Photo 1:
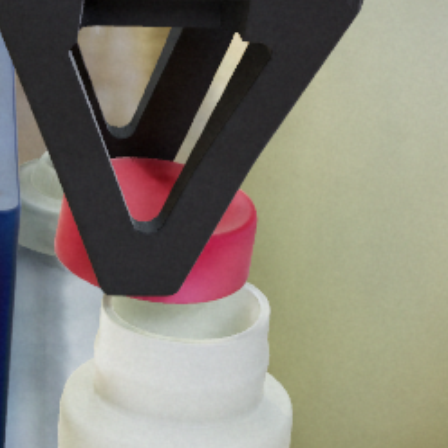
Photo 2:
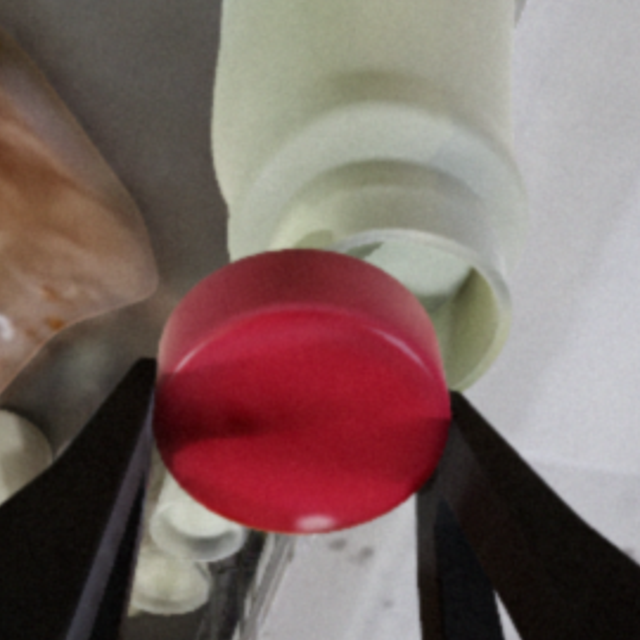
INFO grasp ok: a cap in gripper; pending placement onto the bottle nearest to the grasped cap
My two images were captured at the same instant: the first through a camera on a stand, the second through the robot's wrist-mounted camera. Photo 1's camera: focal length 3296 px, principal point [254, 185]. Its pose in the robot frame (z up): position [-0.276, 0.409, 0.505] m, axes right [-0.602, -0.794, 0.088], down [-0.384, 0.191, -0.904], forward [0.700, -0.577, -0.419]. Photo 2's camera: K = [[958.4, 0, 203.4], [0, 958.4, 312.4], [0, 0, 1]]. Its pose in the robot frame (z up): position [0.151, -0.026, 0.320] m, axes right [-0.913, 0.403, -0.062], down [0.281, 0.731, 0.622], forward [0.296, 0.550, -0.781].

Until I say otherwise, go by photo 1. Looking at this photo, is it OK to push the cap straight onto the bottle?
Not yet. Tilt the cap's tail end 4.7 deg left, pivoting on its leading end. Move the cap 7 mm right and 11 mm towards the camera. Then guide it straight on.
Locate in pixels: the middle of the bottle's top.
[186, 303]
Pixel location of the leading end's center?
[151, 259]
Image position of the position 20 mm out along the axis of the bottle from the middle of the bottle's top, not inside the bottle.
[194, 209]
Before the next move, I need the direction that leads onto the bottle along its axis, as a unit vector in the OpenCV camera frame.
[-0.09, 0.90, 0.42]
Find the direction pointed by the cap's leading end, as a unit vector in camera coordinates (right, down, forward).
[-0.17, 0.90, 0.40]
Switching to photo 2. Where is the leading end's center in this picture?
[297, 368]
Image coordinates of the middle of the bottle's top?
[388, 330]
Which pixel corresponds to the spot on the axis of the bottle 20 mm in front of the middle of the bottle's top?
[403, 435]
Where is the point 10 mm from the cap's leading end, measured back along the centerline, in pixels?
[298, 415]
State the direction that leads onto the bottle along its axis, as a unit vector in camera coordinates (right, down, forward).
[0.06, -0.62, 0.78]
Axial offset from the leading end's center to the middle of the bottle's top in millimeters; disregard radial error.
3 mm
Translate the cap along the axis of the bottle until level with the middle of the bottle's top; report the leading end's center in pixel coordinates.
[296, 351]
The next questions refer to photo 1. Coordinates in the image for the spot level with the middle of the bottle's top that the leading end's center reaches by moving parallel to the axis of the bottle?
[150, 275]
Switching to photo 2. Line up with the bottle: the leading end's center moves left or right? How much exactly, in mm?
Right, 13 mm
